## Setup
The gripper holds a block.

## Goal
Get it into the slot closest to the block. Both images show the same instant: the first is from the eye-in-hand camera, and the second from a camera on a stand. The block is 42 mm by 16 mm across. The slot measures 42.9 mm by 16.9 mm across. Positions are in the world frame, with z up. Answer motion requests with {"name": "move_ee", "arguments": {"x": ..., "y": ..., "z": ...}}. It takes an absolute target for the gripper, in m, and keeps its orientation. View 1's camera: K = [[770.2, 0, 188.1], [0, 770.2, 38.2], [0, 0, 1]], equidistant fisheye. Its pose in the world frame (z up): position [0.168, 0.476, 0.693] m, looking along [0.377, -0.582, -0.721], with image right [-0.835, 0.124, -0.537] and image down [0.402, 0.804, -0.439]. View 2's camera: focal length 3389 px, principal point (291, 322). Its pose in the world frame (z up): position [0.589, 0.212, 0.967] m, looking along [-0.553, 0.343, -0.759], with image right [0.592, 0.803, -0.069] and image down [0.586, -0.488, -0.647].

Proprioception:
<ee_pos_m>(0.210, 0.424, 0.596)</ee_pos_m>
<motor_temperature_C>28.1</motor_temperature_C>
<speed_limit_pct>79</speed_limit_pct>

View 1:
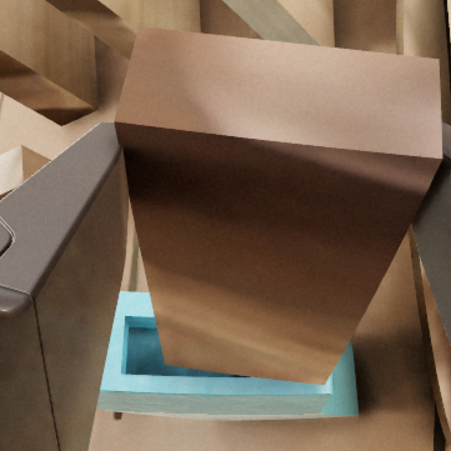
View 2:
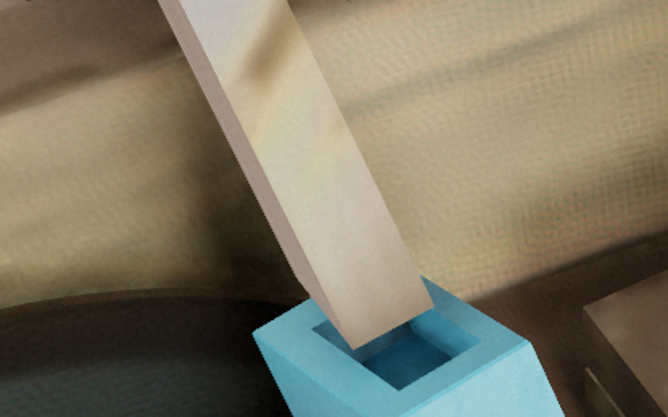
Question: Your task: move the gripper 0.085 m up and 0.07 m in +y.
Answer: {"name": "move_ee", "arguments": {"x": 0.210, "y": 0.494, "z": 0.681}}
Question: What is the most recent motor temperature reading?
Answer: 28.1 C
